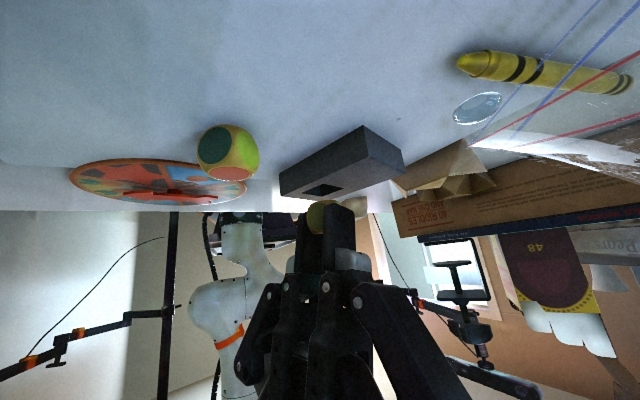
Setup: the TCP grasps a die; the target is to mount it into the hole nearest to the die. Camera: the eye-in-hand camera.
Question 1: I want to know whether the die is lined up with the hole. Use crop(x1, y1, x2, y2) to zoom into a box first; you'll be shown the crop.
crop(280, 150, 380, 250)
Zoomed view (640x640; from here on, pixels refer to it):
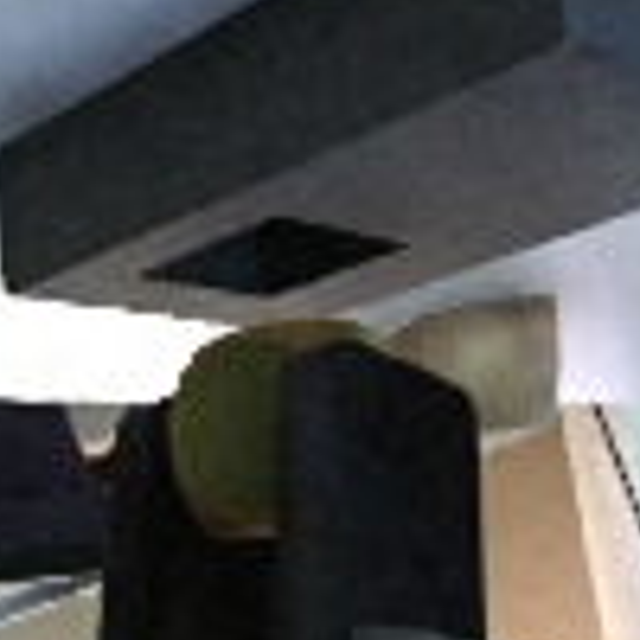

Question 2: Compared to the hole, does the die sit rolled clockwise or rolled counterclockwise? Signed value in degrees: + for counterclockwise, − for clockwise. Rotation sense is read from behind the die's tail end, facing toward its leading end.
-15

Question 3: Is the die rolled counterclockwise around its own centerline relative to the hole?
no

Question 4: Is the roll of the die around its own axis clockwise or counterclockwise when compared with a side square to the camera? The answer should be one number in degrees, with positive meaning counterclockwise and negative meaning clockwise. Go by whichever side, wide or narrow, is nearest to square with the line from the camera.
26

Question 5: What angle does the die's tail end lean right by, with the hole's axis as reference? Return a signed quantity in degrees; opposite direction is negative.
0

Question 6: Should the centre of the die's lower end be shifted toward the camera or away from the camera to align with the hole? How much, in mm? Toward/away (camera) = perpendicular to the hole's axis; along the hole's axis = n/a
Hard to tell from this view: somewhere between 2 mm toward and 8 mm away. I'd look again from closer, or from another side.
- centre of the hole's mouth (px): (272, 261)
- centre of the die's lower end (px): (284, 342)
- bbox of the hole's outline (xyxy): [132, 215, 411, 298]
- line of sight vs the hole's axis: 73 deg
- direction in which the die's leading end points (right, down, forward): [-0.12, -0.96, 0.26]
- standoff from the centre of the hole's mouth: 9 mm
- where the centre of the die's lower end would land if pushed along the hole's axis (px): (273, 260)
